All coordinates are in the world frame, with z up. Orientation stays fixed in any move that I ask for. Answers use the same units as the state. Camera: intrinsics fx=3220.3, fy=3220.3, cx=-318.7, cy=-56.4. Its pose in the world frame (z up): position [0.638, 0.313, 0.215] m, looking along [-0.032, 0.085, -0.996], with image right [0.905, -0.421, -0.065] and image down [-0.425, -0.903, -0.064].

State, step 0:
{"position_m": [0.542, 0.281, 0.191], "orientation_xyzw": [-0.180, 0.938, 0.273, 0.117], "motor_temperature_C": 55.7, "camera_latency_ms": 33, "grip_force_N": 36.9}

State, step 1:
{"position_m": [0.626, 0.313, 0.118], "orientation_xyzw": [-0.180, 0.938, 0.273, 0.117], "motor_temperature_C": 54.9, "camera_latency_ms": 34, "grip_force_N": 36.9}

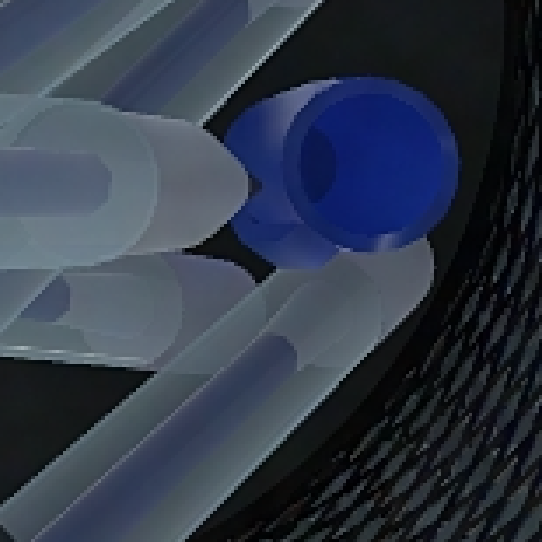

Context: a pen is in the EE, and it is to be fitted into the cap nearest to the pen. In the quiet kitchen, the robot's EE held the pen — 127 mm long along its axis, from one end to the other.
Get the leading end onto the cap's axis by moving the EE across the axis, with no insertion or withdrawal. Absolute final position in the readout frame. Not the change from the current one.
[0.632, 0.311, 0.118]
